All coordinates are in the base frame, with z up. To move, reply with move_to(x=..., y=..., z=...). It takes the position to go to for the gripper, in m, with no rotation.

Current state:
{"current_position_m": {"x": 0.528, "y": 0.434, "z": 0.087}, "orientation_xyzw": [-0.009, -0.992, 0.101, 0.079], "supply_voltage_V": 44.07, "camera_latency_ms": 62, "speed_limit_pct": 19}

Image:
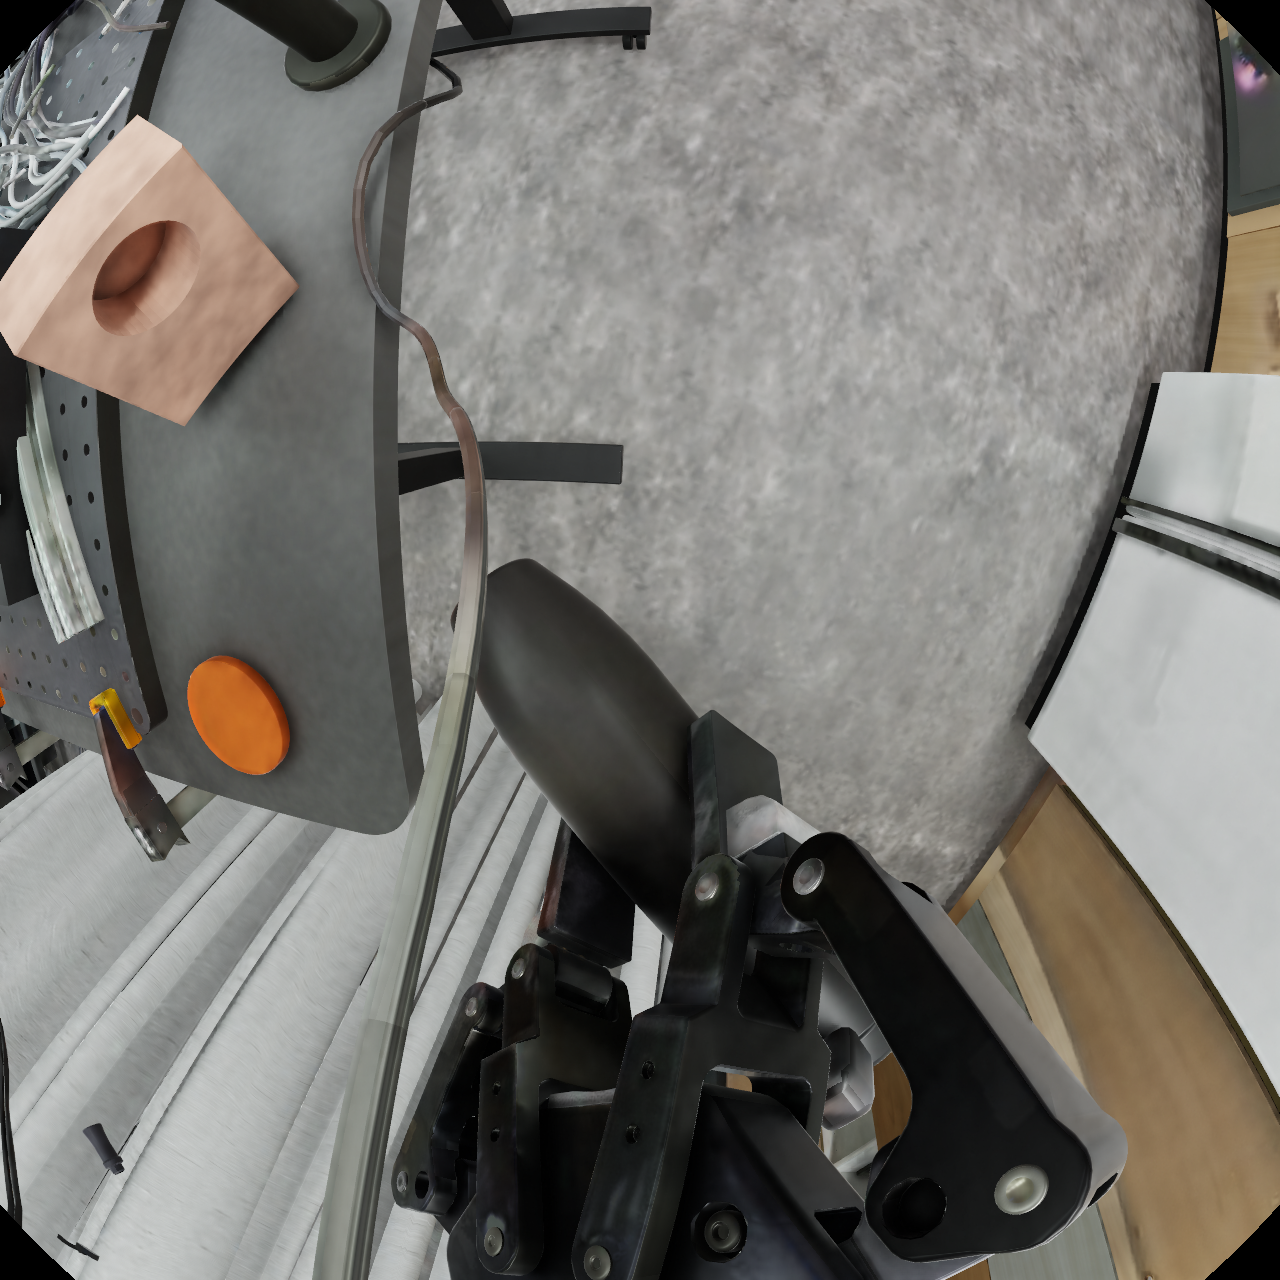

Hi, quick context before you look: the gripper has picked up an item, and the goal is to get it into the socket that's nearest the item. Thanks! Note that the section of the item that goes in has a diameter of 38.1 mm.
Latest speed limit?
19%
